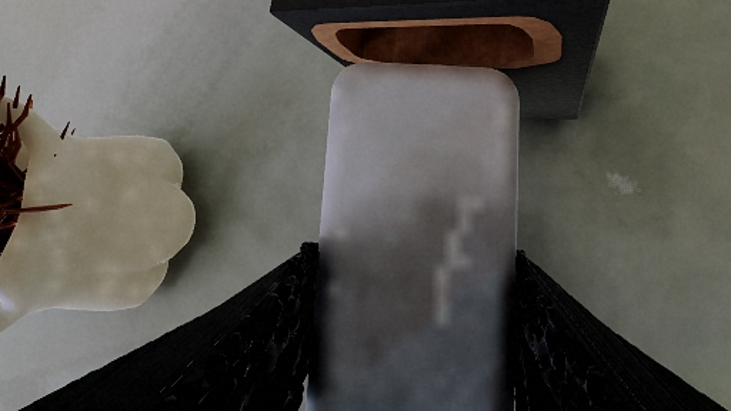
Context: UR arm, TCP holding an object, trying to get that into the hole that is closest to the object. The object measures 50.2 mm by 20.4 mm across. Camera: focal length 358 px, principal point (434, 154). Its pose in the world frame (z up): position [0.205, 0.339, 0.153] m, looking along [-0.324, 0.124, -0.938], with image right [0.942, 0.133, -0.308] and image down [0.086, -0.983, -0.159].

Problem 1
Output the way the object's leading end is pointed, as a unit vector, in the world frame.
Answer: [-0.08, 1.00, 0.03]
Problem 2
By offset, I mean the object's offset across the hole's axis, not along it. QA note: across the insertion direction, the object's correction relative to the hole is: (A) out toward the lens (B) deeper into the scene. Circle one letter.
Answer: A
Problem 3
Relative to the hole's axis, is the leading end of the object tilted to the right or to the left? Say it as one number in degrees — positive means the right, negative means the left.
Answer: -5
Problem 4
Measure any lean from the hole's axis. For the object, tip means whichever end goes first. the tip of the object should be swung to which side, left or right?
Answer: right
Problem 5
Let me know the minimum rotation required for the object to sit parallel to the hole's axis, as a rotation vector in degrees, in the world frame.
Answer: [-2, 0, -5]
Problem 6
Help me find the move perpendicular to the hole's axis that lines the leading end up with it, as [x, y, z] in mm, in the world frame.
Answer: [2.3, 0.0, 4.8]
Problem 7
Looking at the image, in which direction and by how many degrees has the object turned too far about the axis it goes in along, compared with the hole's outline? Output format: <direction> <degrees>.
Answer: clockwise 19
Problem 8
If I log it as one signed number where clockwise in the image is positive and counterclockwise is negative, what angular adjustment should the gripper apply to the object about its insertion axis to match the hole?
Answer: -19°
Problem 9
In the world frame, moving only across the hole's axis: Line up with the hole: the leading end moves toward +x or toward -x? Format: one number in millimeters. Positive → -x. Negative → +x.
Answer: -2
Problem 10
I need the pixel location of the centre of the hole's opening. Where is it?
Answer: (431, 47)
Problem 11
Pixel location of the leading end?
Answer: (427, 69)
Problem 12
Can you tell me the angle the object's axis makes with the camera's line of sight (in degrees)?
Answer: 70°
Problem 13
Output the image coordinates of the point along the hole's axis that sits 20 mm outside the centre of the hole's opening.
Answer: (421, 120)
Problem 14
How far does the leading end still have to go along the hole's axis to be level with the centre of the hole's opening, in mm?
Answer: 4 mm
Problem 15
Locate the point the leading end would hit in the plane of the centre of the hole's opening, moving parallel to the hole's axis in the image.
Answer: (429, 55)
